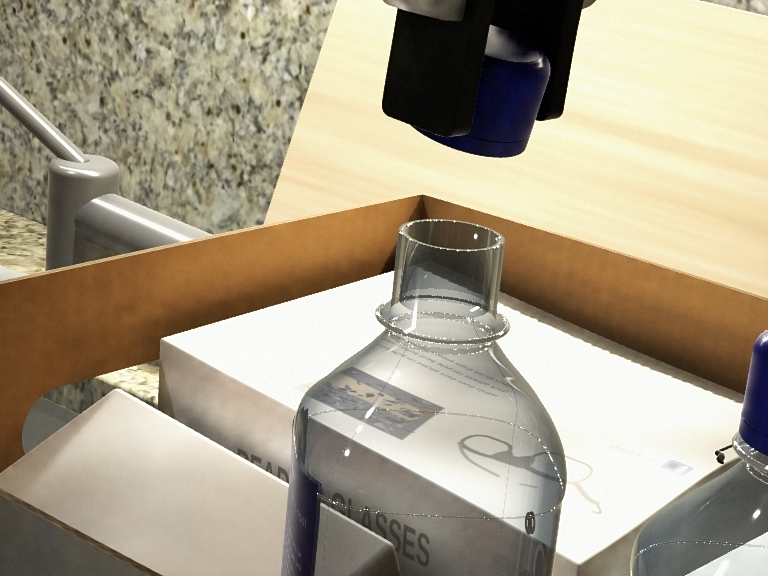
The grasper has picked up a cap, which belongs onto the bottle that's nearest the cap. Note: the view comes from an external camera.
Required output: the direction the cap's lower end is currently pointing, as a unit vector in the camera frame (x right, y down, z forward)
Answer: [-0.28, 0.86, 0.42]
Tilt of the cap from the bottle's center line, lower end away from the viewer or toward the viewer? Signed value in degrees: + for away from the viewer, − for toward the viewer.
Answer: +7
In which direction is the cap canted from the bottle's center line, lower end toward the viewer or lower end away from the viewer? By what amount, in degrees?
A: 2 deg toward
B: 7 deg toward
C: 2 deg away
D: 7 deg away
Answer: D
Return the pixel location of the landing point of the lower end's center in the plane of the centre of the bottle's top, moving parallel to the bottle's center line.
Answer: (452, 230)
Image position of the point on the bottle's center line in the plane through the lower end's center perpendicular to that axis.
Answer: (463, 132)
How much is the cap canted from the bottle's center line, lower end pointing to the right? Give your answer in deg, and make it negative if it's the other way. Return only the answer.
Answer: -11
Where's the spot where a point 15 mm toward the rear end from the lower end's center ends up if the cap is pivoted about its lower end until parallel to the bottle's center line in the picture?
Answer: (470, 65)
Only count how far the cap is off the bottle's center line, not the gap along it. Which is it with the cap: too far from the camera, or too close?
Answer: Too far from the camera, 4 mm.
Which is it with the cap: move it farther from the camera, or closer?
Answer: Move it closer to the camera, 4 mm.
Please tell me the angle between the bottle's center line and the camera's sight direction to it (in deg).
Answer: 73
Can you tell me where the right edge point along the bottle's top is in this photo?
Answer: (505, 241)
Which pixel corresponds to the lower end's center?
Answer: (463, 128)
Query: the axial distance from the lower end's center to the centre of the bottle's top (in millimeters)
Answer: 25
